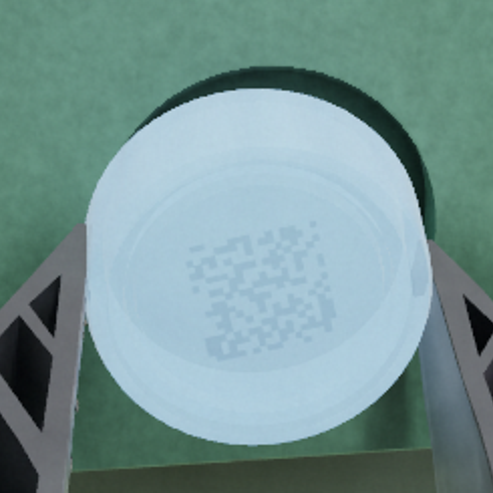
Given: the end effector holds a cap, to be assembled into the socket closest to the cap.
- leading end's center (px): (253, 240)
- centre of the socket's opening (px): (268, 229)
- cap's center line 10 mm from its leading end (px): (259, 289)
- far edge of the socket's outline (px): (307, 381)
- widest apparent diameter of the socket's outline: 340 px
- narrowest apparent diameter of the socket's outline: 318 px
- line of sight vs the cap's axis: 28 degrees
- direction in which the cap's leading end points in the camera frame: [-0.14, -0.41, 0.90]
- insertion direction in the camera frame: [-0.16, -0.26, 0.95]
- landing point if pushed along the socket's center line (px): (250, 227)
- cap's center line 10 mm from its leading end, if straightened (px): (262, 274)

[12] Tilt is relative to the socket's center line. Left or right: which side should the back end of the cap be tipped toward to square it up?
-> Right

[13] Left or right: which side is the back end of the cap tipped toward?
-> Left

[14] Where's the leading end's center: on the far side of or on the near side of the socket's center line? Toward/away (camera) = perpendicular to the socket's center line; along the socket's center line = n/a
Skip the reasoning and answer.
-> near side

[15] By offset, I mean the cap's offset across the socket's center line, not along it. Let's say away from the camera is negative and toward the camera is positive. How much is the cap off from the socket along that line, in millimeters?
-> +0.6 mm

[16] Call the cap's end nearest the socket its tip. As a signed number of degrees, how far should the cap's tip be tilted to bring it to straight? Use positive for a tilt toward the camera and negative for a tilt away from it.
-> -8°

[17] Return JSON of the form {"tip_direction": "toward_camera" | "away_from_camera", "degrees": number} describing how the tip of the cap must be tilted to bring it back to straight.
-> {"tip_direction": "away_from_camera", "degrees": 8}
